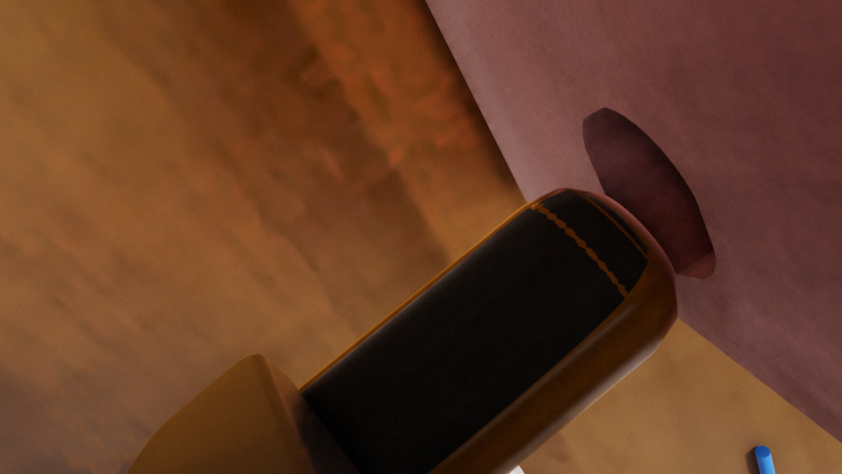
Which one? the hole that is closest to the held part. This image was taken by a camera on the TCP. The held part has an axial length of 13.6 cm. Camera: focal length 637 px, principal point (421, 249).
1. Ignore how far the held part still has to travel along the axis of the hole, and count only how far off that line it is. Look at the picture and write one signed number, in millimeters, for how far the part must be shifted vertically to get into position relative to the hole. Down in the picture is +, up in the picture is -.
-2 mm
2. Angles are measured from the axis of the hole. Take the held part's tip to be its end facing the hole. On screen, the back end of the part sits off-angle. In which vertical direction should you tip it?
Up
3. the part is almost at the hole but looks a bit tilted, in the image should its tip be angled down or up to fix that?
its tip should be angled down.
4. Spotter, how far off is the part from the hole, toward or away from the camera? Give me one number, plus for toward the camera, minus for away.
+3 mm
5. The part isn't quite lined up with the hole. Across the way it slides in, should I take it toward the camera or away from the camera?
away
